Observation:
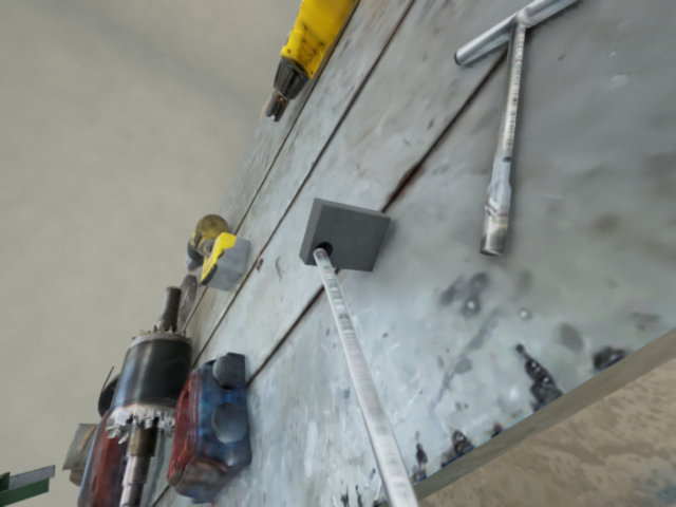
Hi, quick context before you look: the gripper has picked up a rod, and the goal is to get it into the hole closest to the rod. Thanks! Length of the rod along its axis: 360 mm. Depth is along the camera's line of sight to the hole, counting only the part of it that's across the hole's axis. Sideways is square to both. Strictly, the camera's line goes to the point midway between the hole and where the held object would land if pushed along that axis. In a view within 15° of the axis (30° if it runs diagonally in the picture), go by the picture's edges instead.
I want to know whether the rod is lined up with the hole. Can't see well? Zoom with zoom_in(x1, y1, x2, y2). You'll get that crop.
zoom_in(260, 210, 370, 320)
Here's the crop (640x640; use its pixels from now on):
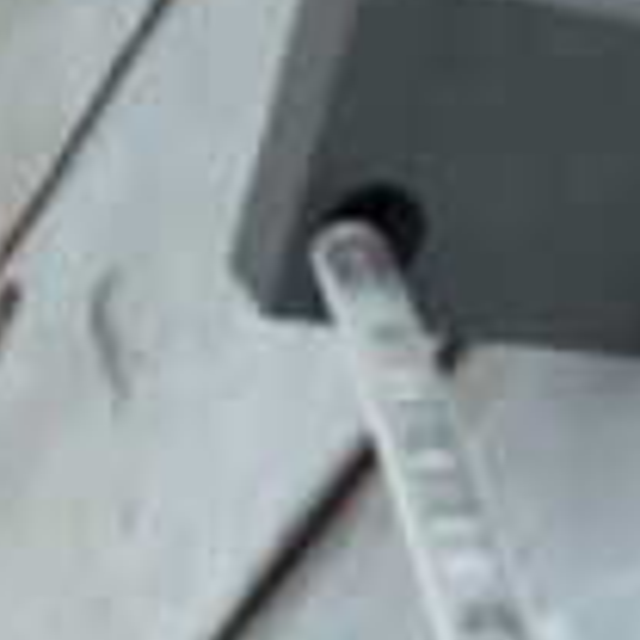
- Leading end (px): (348, 252)
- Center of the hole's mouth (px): (371, 239)
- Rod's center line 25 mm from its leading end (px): (378, 351)
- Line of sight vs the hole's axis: 32°
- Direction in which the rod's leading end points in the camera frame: [-0.19, -0.47, 0.86]
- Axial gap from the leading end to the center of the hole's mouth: 0.0013 m
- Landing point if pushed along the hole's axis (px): (345, 248)
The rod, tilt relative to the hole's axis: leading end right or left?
Right
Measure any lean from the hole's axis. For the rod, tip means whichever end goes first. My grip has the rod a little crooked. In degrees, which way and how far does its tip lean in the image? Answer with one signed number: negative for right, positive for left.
-10°
